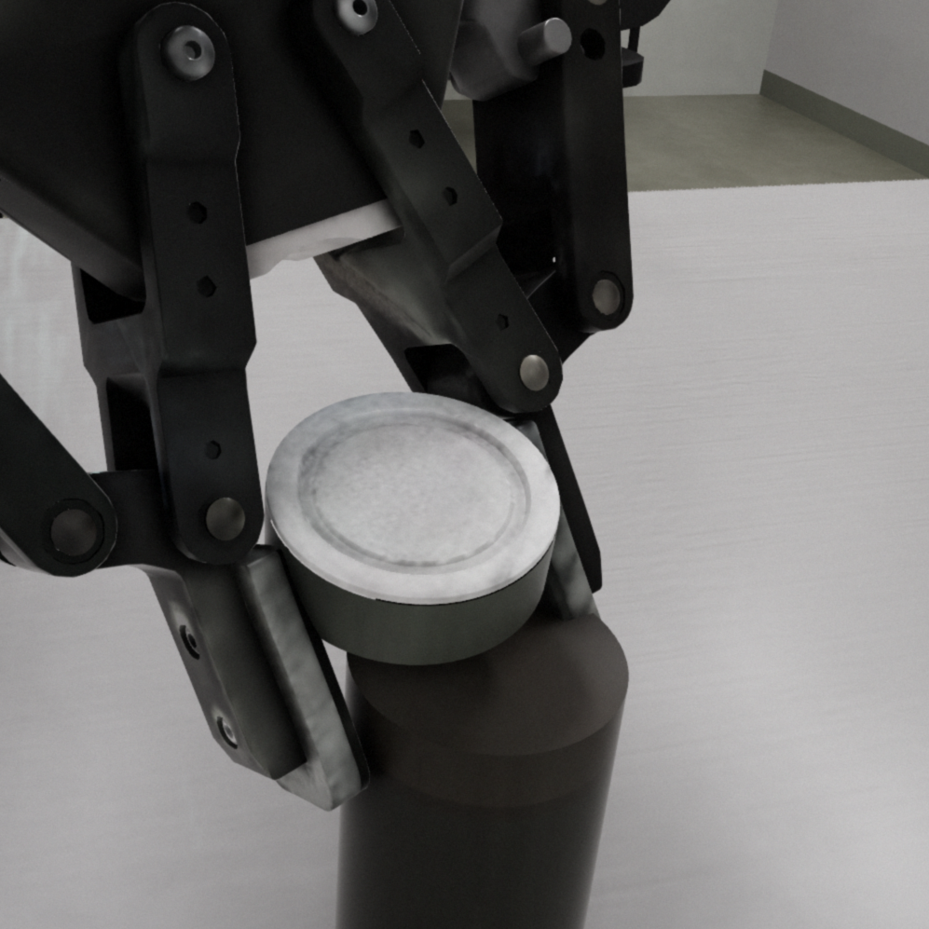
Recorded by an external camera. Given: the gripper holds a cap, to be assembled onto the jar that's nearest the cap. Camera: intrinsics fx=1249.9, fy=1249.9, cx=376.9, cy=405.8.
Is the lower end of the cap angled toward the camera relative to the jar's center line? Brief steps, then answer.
If it were straight, the cap would be seen about 56° from end-on
It's seen about 43° from end-on
Its top leans 56 - 43 = 13° toward the camera, so its lower end points away from the camera
Final answer: no
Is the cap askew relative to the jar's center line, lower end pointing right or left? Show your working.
Lower end at x=405, y=550
10 mm back along its center line: x=411, y=501
If it were straight, that would be at x=409, y=491
The difference has a component of 3.0 px right
At about 7.2 px/mm, that's 3.0 / 7.2 = 0.4 mm
Its top leans asin(0.4 / 10) = 2° that way, so its lower end points left
Final answer: left
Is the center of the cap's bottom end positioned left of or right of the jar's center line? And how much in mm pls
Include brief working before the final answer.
Lower end at x=405, y=550, jar at x=486, y=654
Gap along the axis ≈ 12.6 mm
Pushed straight on, it lands at x=400, y=621
Its miss has a component of 88.2 px left
Scale that way ≈ 6.88 px/mm
Offset = 88.2 / 6.88 = 12.8 mm
Final answer: left, 12.8 mm
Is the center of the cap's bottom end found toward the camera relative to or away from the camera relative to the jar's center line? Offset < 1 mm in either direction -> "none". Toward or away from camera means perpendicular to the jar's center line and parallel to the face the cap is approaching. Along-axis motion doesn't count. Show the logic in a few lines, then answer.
Lower end at x=405, y=550, jar at x=486, y=654
Gap along the axis ≈ 12.6 mm
Pushed straight on, it lands at x=400, y=621
Its miss has a component of 24.5 px away from the camera
Scale that way ≈ 4.31 px/mm
Offset = 24.5 / 4.31 = 5.7 mm
Final answer: away
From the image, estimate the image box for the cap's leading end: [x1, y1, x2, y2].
[265, 455, 546, 664]
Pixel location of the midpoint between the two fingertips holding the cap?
x=449, y=725
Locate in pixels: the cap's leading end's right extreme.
x=546, y=568
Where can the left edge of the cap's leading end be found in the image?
x=265, y=533
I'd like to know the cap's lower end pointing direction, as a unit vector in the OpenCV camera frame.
[-0.07, 0.76, 0.65]
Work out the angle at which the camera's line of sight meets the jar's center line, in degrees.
51°
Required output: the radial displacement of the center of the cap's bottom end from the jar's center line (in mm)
14.0 mm
